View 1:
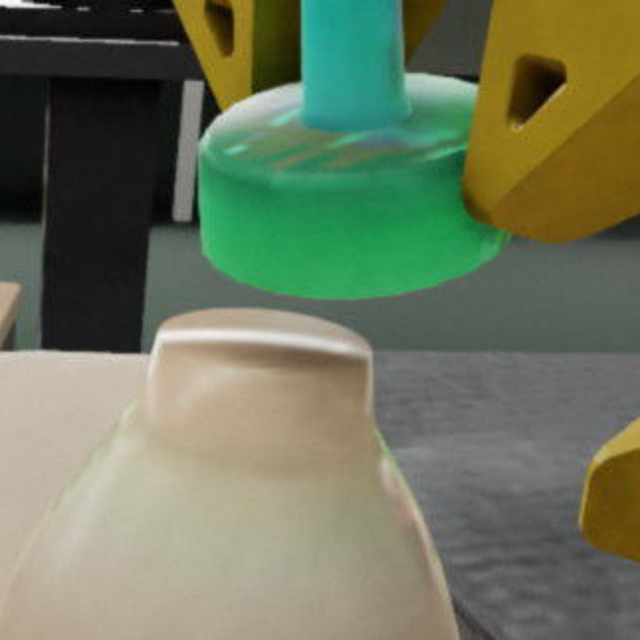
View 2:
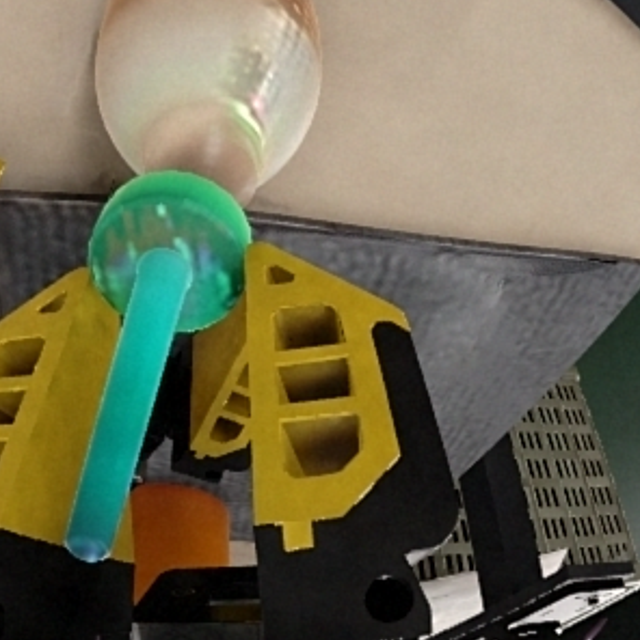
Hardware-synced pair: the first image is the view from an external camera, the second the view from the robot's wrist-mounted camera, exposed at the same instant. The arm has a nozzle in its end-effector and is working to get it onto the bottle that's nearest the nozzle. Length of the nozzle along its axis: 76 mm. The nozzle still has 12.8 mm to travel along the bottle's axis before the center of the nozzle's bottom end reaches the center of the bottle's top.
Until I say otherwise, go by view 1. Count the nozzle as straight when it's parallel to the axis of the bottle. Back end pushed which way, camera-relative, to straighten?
Away from the camera.
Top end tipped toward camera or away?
toward
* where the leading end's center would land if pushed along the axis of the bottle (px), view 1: (334, 351)
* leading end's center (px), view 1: (352, 235)
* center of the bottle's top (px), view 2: (201, 180)
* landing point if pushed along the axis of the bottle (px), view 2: (178, 202)
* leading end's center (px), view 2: (175, 240)
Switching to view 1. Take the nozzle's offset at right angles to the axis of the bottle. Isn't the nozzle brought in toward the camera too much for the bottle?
Yes
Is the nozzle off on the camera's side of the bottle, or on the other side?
the camera's side
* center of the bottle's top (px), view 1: (263, 340)
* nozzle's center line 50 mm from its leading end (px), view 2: (120, 408)
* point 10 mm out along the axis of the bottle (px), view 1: (274, 252)
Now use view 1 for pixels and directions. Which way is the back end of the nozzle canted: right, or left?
It's canted left.
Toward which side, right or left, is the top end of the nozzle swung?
left
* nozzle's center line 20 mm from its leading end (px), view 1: (355, 39)
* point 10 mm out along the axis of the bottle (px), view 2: (200, 208)
